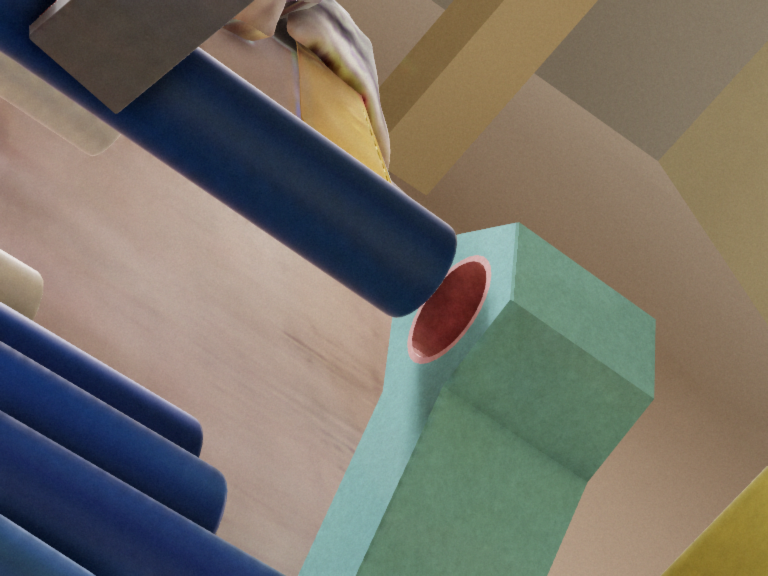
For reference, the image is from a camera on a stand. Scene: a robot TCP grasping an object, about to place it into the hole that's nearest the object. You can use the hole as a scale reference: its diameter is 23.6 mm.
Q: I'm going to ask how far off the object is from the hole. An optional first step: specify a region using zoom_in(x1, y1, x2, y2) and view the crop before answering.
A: zoom_in(80, 0, 550, 470)
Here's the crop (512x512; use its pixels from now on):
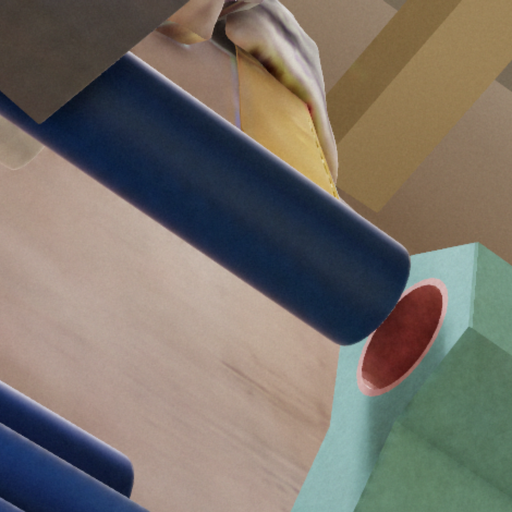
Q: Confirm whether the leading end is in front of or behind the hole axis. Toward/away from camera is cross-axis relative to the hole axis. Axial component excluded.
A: Behind
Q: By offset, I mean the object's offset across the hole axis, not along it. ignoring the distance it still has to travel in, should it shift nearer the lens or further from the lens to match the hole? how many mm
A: nearer the lens, 2.7 mm
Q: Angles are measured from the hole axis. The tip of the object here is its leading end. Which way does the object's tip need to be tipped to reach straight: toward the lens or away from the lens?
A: Toward the lens, by 1.7°.
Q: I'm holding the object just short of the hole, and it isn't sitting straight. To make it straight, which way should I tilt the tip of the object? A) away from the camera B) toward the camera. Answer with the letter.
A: B
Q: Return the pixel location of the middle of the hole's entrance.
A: [401, 336]
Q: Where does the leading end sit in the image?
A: [373, 297]
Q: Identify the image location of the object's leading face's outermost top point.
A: [407, 248]
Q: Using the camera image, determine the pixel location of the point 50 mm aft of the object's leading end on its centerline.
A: [174, 159]
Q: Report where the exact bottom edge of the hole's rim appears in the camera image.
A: [367, 387]
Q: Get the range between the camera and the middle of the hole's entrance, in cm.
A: 50.9 cm
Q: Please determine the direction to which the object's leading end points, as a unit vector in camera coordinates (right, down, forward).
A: [0.75, 0.51, 0.43]
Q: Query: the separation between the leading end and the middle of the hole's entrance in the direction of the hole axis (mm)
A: 8.5 mm
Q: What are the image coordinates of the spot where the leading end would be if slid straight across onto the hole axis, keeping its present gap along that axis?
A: [368, 314]
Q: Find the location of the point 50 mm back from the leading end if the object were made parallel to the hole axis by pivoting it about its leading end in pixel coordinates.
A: [171, 159]
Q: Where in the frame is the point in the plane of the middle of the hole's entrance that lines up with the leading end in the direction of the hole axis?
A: [406, 320]
